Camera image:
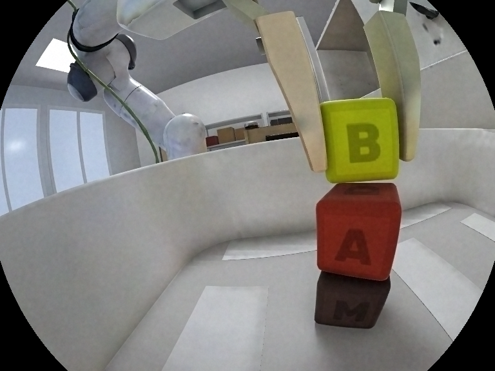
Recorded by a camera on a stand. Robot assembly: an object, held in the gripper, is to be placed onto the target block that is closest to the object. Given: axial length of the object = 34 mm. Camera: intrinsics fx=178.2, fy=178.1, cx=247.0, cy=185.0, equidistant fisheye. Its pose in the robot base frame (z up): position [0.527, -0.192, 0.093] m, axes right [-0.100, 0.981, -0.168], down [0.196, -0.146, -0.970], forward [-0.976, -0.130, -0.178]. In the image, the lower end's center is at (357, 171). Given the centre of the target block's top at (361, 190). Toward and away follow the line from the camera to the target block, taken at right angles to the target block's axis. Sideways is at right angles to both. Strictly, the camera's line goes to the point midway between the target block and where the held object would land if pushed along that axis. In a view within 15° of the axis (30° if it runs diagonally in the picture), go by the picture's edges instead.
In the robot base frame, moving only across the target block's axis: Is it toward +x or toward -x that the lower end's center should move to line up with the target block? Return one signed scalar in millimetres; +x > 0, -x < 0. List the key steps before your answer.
Move to the right ≈ 1.8 mm, along [0.49, 0.87, 0.00]
Move further from the camera ≈ -15.2 mm, along [-0.87, 0.49, 0.00]
x: 1.8 × 0.49 + -15.2 × -0.87 = 14.1 mm
Answer: 14.1
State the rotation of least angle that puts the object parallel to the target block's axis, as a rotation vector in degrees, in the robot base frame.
[-1, -8, 0]
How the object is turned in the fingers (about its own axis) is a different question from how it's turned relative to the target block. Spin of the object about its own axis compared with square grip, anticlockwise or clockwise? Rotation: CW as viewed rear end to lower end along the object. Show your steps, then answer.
Across its lower end, its midline runs from (326, 174) to (386, 169)
Square in the fingers, that would run from (326, 175) to (384, 168)
So it's rolled about 8° clockwise
Answer: clockwise
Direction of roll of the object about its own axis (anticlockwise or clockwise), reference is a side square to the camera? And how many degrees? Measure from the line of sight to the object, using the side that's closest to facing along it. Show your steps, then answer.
Across its lower end, its midline runs from (326, 174) to (386, 169)
Square to the camera, that would run from (326, 172) to (388, 171)
So it's rolled about 12° anticlockwise
Answer: anticlockwise, 12 degrees
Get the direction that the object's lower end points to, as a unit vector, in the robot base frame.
[-0.13, 0.02, -0.99]
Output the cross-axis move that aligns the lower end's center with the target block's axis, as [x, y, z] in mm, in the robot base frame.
[14.1, -5.8, 0.0]
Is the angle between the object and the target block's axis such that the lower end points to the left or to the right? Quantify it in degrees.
left, 3 degrees
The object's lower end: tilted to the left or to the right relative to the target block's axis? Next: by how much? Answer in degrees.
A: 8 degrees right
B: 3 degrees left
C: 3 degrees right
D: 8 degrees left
B
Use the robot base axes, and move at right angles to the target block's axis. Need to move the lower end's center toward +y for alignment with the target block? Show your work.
Move to the right ≈ 1.8 mm, along [0.49, 0.87, 0.00]
Move further from the camera ≈ -15.2 mm, along [-0.87, 0.49, 0.00]
y: 1.8 × 0.87 + -15.2 × 0.49 = -5.9 mm
Answer: no
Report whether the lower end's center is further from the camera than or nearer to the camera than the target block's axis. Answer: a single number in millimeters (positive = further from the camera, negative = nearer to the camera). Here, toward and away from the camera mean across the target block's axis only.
15.2
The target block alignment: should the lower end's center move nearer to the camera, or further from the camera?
nearer
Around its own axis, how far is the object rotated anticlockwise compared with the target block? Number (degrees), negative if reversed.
19
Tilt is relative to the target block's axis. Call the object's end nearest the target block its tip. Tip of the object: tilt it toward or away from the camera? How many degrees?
Toward, 7°
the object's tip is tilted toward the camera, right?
no
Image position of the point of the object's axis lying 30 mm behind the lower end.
(352, 110)
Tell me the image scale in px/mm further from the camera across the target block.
0.6
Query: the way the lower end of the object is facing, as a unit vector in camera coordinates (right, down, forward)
[0.20, 0.93, 0.30]
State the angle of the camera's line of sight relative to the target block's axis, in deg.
75 degrees
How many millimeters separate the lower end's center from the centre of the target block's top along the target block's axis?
5.4 mm
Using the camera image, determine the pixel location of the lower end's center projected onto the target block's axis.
(361, 177)
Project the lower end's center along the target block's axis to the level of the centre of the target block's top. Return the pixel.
(357, 182)
